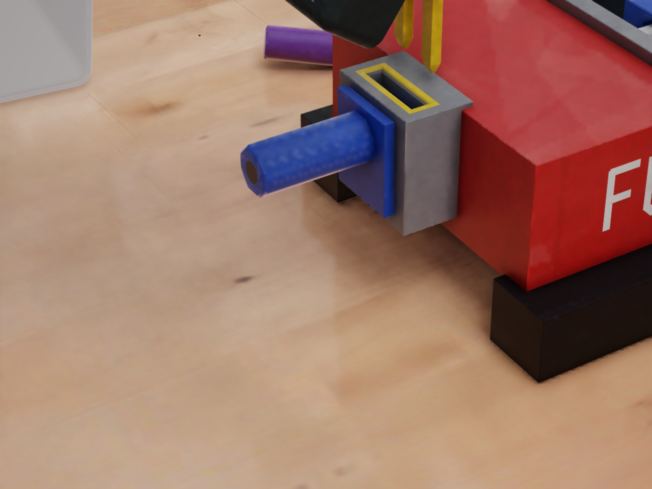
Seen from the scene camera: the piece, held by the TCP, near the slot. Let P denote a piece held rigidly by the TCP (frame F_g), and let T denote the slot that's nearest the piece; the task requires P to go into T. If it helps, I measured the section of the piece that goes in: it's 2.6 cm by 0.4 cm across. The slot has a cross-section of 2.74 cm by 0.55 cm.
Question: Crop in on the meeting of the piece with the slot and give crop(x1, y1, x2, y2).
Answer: crop(340, 0, 520, 180)
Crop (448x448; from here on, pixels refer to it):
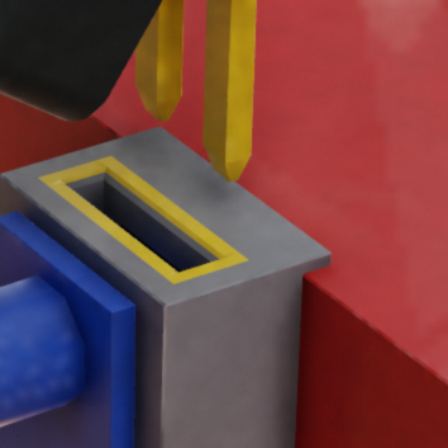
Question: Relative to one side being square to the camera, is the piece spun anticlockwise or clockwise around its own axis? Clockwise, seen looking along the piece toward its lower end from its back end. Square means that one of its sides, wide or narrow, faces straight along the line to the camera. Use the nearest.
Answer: Anticlockwise
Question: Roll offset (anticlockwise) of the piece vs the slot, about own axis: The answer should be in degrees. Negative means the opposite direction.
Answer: -4
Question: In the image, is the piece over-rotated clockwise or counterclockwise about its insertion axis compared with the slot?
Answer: clockwise
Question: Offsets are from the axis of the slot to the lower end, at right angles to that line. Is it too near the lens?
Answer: No
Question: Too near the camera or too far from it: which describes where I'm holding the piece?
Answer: Too far from it.
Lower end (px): (191, 145)
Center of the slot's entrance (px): (141, 218)
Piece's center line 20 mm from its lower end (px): (194, 13)
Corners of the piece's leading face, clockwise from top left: (140, 109), (156, 105), (243, 181), (227, 185)
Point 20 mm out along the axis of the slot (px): (144, 86)
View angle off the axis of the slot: 61°
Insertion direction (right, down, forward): [0.01, 0.82, 0.57]
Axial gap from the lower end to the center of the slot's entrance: 3.4 mm
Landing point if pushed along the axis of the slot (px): (190, 167)
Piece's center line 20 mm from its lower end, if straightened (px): (195, 13)
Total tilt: 0°
